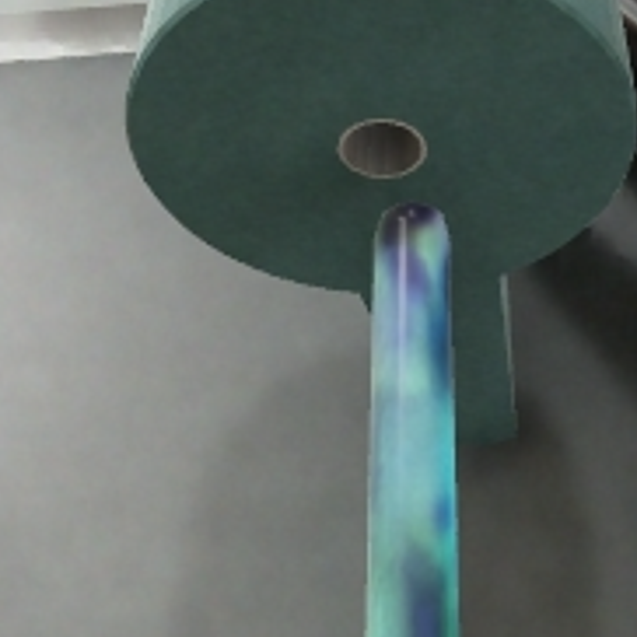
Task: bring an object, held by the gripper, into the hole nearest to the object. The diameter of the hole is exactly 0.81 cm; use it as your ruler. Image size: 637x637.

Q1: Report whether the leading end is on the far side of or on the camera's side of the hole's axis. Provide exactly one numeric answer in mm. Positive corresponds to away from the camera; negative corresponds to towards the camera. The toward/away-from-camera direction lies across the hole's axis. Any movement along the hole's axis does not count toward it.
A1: -0.4
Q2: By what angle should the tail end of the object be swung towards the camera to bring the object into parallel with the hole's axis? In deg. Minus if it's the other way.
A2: +6
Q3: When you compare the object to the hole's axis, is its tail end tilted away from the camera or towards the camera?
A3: away
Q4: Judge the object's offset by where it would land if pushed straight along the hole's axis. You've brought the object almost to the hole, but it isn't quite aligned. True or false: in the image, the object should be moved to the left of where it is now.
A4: True
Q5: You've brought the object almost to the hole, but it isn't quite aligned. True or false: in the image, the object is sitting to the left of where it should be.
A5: False
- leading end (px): (411, 217)
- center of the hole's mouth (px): (382, 149)
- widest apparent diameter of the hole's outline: 80 px
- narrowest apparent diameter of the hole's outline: 53 px
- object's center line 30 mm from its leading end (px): (412, 531)
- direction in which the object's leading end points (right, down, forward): [-0.01, -0.78, 0.63]
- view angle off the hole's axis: 48°
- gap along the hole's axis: 9.1 mm
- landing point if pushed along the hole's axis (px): (412, 147)
